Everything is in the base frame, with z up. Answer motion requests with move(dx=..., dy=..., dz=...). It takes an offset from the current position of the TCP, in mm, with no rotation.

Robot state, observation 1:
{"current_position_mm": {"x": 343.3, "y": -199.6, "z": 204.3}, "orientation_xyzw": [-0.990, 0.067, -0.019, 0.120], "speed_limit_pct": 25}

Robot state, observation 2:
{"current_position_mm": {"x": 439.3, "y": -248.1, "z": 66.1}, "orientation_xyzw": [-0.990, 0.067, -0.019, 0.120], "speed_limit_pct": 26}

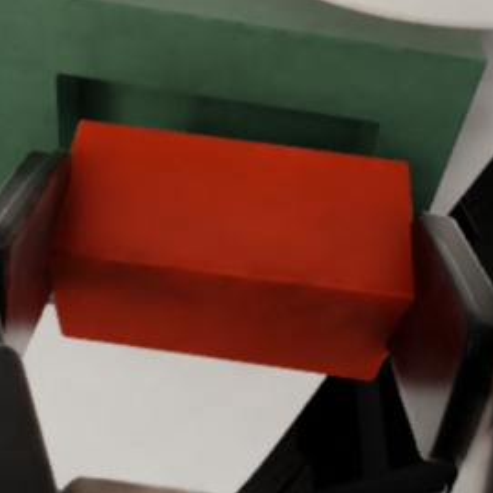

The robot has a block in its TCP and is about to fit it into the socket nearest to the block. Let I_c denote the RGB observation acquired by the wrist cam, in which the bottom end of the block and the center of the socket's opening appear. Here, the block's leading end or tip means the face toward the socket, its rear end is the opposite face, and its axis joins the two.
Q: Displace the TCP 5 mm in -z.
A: move(dx=0.0, dy=0.0, dz=-5.0)
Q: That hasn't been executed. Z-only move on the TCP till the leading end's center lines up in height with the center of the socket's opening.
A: move(dx=0.0, dy=0.0, dz=-9.5)
